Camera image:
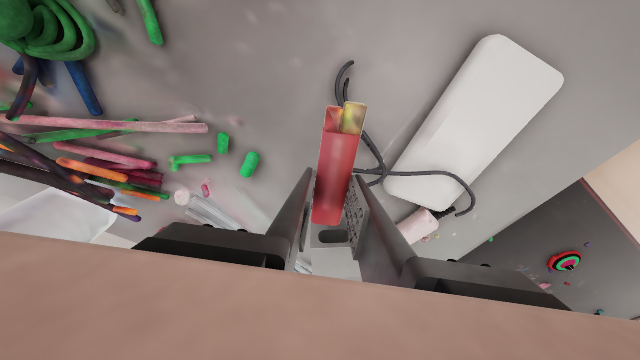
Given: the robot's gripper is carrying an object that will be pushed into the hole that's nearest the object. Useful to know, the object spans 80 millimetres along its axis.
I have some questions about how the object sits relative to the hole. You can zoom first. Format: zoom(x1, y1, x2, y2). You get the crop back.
zoom(220, 90, 410, 280)
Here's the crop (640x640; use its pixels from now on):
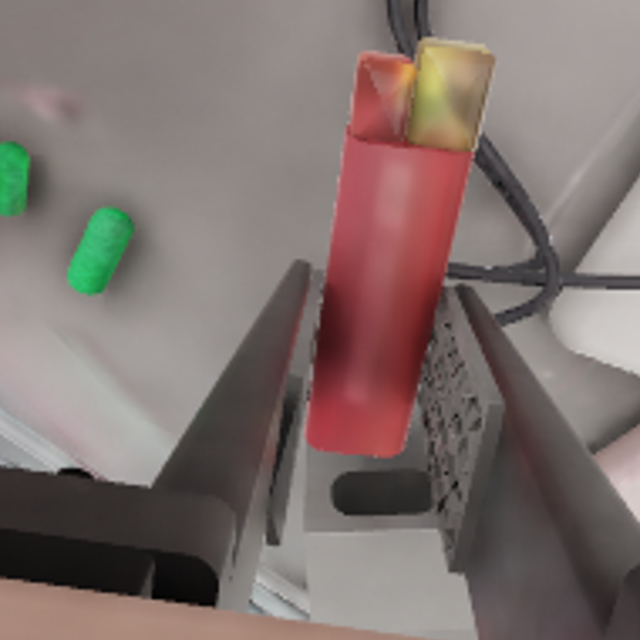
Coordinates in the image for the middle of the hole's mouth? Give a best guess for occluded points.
[383, 491]
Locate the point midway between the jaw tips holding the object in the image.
[372, 338]
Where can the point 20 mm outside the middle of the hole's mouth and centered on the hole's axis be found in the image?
[384, 423]
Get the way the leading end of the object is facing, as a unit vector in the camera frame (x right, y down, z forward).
[-0.13, 0.85, 0.51]
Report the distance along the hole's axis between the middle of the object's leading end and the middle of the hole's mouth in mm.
16.8 mm
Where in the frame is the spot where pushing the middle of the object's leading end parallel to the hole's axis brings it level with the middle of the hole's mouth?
[355, 496]
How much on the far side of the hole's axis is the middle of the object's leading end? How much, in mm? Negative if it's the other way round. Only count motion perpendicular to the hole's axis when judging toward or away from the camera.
-1.5
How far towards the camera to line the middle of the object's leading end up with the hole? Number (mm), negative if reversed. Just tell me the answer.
-1.5
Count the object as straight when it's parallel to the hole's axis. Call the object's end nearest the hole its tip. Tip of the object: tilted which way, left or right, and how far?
9° to the left
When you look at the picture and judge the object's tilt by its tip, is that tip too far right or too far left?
The tip is too far left.
